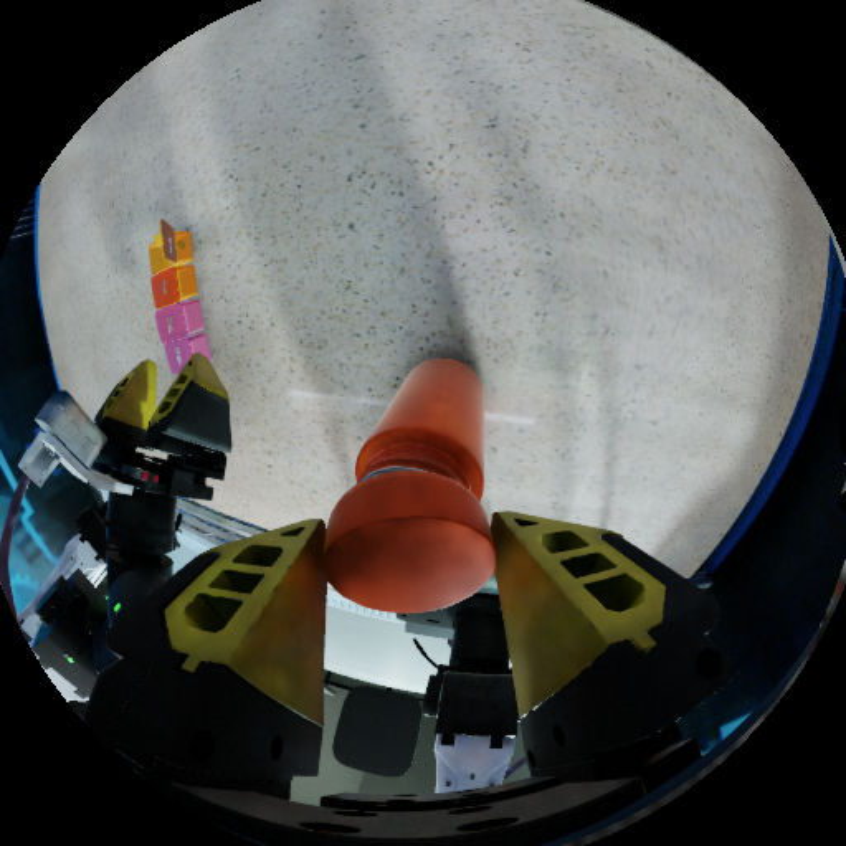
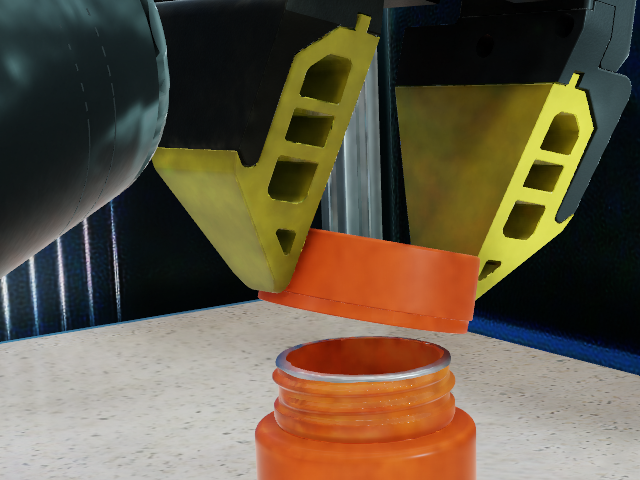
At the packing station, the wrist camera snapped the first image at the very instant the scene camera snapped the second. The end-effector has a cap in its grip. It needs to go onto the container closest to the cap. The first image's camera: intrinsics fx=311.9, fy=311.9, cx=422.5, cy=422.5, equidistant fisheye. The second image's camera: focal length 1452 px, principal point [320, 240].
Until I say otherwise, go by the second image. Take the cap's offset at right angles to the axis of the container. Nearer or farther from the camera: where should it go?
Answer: nearer
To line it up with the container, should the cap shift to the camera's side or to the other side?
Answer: the camera's side
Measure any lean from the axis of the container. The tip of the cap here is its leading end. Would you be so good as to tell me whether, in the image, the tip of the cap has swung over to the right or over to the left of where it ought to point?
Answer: It has swung 11° over to the left.
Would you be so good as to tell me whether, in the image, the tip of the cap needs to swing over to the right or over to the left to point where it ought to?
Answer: It needs to swing 11° over to the right.
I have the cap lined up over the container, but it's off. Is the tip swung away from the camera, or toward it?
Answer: Toward the camera.
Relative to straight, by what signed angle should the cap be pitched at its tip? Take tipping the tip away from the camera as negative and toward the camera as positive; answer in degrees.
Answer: -9°
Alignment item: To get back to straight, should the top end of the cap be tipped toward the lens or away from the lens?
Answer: The top end should be tipped 9° toward the lens.
